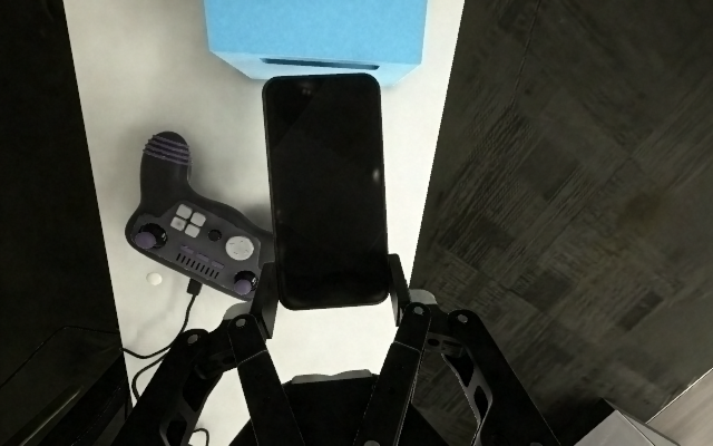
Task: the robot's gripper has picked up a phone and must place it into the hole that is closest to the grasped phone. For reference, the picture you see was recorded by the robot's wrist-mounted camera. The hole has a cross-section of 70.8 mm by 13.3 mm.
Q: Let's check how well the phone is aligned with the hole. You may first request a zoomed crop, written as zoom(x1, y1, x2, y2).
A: zoom(80, 20, 440, 380)
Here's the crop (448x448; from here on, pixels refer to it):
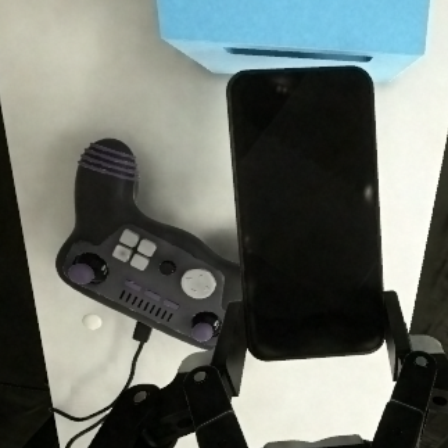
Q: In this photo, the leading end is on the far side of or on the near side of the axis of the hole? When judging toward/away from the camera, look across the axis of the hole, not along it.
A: Near side
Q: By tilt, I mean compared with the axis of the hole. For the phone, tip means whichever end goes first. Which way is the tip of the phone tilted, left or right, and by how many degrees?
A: Left, 4 degrees
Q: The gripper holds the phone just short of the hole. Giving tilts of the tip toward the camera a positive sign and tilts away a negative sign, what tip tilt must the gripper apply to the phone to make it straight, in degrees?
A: +14°
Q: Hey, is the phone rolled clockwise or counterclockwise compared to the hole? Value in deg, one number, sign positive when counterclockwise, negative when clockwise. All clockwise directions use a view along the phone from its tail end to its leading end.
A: 2
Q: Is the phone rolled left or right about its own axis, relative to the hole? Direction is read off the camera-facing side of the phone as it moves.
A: Left
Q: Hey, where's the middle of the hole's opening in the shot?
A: (299, 55)
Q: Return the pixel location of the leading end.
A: (299, 71)
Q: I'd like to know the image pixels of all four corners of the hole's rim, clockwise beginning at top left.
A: (221, 47), (373, 56), (369, 62), (228, 53)
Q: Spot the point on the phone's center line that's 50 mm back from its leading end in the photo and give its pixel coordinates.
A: (306, 179)
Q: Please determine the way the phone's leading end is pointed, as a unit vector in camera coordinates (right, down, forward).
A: [-0.06, -1.00, -0.08]
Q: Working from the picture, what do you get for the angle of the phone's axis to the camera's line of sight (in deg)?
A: 66°
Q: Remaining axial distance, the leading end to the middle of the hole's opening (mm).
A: 9 mm
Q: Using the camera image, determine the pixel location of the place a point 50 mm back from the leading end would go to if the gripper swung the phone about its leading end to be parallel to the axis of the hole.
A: (300, 180)
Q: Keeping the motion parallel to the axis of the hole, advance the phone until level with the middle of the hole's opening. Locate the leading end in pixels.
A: (299, 49)
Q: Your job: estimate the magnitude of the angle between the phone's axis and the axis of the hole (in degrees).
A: 15°
